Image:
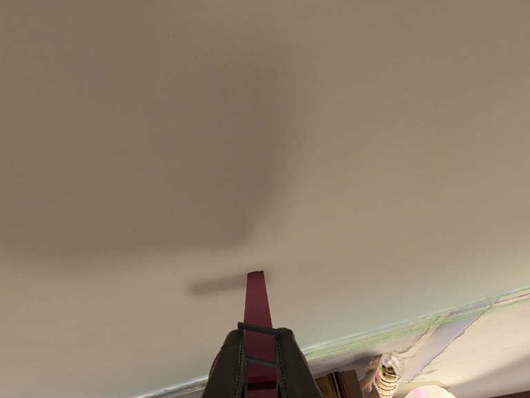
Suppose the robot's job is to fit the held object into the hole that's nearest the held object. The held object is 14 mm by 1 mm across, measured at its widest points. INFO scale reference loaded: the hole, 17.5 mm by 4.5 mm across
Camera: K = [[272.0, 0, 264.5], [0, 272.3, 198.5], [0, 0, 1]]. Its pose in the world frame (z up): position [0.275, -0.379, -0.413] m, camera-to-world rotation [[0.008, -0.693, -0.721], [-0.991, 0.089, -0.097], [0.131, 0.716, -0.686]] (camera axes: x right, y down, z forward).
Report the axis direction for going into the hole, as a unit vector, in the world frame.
[-1.00, 0.00, 0.00]
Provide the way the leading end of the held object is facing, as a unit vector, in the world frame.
[-0.95, 0.02, 0.31]
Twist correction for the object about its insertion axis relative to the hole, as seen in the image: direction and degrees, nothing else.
counterclockwise 16°
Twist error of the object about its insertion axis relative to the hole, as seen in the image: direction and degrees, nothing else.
clockwise 16°
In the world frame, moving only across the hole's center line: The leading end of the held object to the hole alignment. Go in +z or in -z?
+z
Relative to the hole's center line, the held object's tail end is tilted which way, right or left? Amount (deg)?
Left, 1°
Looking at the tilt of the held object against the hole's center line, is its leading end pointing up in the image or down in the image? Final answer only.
Down
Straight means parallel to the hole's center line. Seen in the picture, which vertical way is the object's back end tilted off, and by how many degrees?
Up, 18°
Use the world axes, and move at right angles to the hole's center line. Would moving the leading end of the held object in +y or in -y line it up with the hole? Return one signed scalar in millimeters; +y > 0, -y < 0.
+0.4
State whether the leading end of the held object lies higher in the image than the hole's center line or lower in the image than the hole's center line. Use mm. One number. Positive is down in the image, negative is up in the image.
-1.9
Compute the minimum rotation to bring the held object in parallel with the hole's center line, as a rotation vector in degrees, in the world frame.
[0, -18, 1]
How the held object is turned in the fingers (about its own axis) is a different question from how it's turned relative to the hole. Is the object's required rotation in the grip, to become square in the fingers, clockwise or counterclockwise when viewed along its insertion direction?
Counterclockwise
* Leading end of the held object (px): [260, 363]
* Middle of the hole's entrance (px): [260, 382]
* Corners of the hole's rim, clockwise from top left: [238, 377], [281, 374], [282, 388], [238, 391]
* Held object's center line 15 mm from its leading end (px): [259, 335]
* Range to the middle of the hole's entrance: 13.2 cm
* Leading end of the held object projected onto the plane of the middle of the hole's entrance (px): [260, 377]
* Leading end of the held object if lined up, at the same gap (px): [259, 369]
